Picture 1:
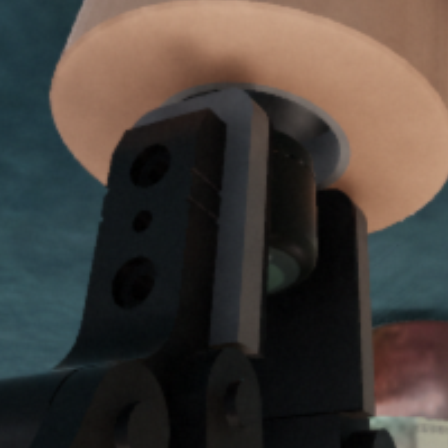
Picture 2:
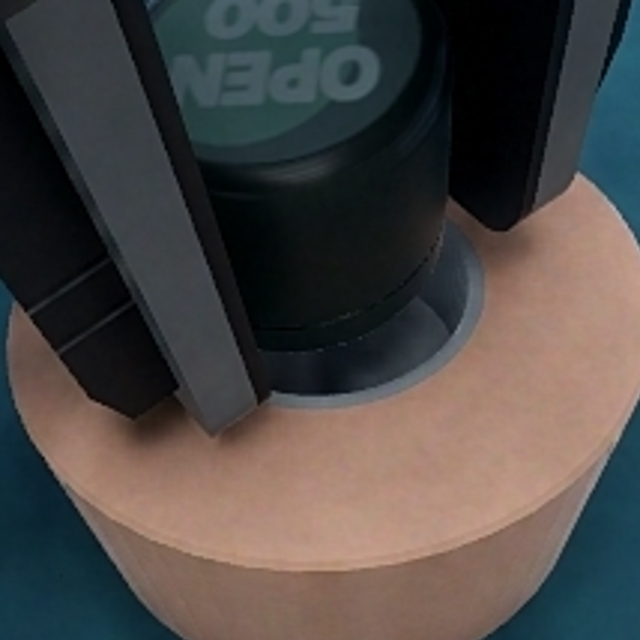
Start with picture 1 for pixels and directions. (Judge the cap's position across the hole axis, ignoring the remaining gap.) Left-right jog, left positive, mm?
-3 mm
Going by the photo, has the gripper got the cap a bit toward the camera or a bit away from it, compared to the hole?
A bit away from the camera, 2 mm.
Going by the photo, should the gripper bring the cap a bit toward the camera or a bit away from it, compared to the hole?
A bit toward the camera, 2 mm.
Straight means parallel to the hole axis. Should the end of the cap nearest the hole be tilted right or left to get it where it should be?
right
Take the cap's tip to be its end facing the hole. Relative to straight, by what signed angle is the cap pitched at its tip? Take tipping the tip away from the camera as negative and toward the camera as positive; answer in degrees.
+3°
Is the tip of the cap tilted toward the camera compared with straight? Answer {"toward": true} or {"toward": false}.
{"toward": true}
